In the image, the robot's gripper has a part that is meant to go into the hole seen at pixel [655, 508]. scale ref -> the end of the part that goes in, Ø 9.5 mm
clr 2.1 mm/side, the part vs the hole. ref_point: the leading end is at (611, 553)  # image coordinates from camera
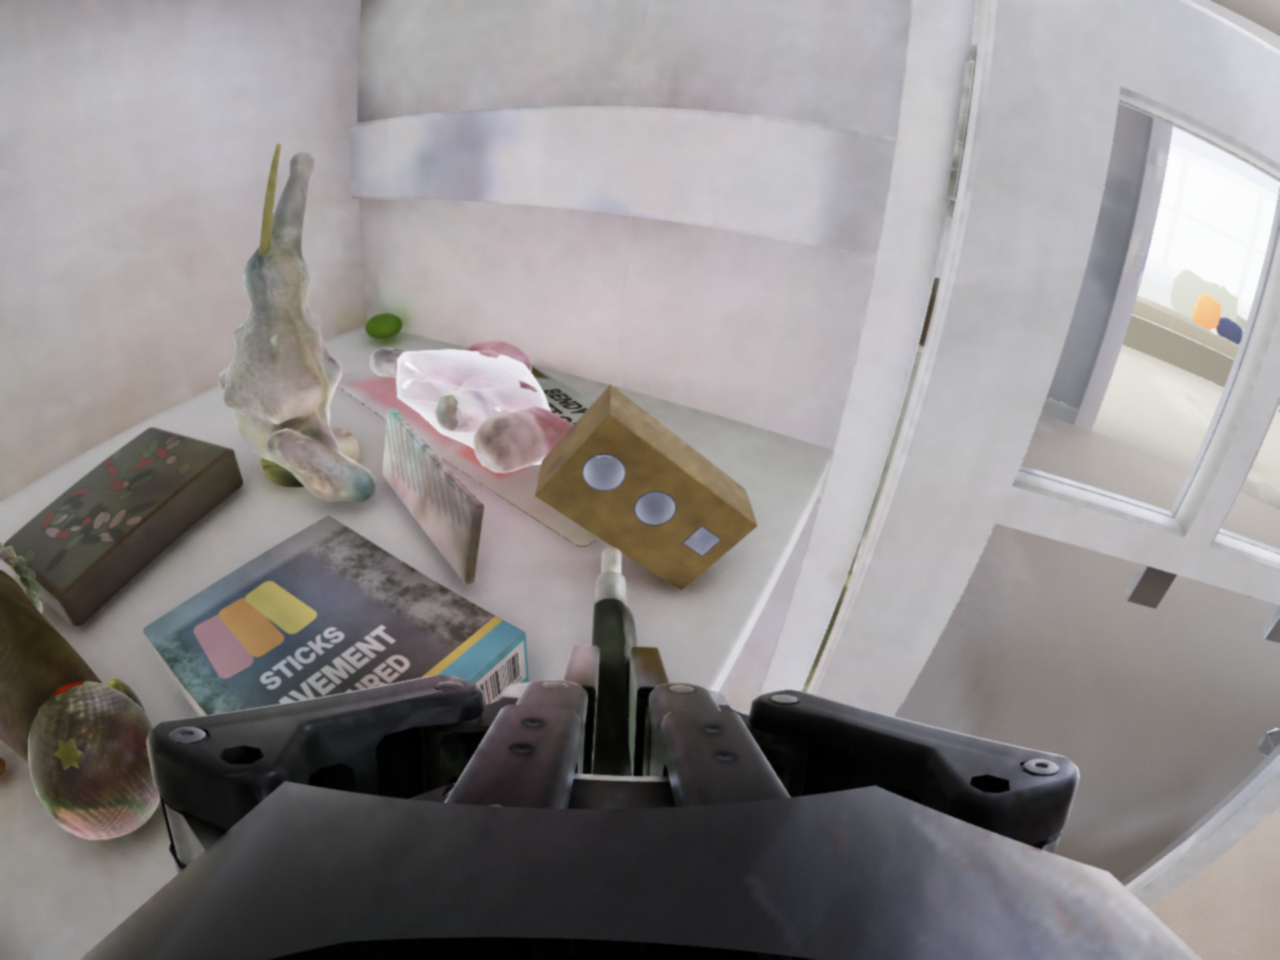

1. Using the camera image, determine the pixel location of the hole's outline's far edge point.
(655, 524)
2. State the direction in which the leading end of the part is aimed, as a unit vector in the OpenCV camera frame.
[-0.03, -0.64, 0.77]
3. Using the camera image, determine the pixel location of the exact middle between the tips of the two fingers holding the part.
(614, 686)
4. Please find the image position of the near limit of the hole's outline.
(654, 492)
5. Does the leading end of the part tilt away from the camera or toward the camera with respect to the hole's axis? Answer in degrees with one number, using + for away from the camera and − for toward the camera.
-7.0
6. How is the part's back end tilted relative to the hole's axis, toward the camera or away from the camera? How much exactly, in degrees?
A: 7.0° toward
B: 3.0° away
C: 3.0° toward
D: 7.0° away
D
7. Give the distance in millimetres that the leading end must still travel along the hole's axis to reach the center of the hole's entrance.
23 mm
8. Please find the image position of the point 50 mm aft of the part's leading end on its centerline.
(611, 692)
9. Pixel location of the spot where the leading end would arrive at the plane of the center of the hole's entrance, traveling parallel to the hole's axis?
(611, 510)
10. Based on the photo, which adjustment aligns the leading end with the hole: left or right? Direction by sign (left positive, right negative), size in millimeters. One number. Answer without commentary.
-15
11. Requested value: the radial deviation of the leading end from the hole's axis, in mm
15 mm
